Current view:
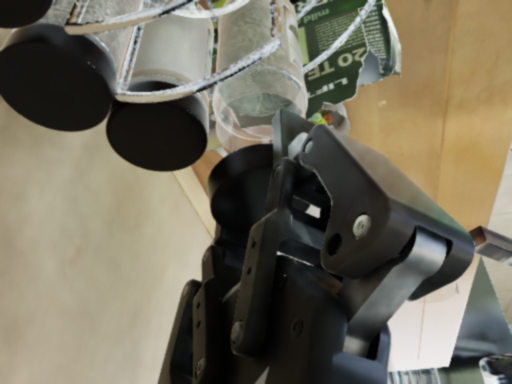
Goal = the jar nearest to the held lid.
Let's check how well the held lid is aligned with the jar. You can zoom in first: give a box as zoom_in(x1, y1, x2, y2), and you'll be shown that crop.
zoom_in(170, 30, 380, 240)
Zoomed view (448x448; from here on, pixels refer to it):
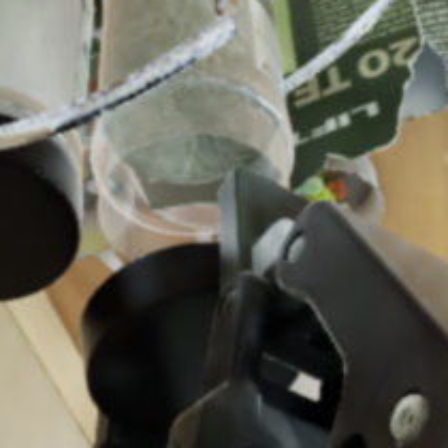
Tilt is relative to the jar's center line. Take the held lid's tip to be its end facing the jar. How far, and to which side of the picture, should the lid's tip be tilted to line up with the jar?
10° to the right
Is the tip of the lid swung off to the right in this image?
No.
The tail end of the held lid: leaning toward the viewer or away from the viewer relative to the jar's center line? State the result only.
Toward
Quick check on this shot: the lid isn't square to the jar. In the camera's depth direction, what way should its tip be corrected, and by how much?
Toward the camera, 2°
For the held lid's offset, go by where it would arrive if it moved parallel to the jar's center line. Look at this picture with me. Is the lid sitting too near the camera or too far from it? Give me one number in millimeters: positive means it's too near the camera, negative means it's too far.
-13.2 mm
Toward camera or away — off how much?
13.2 mm away from the camera.
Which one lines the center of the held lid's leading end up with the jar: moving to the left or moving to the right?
Right
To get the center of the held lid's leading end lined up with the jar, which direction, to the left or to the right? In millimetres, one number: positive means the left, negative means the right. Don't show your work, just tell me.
-2.0
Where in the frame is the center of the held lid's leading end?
[187, 323]
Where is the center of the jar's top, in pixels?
[192, 166]
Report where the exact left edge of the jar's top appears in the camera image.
[91, 169]
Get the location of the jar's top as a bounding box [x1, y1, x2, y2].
[92, 81, 292, 238]
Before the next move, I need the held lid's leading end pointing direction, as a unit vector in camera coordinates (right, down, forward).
[-0.18, -0.74, 0.65]
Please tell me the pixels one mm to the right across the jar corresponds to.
4.6
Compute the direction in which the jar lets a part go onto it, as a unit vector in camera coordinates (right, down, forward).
[-0.02, -0.78, 0.63]
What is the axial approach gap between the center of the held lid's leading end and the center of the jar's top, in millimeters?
33.2 mm
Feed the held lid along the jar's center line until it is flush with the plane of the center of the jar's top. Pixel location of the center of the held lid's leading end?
[185, 211]
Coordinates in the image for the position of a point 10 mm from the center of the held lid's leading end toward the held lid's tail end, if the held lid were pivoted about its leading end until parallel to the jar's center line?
[188, 362]
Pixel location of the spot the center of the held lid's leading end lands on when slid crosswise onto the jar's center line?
[196, 278]
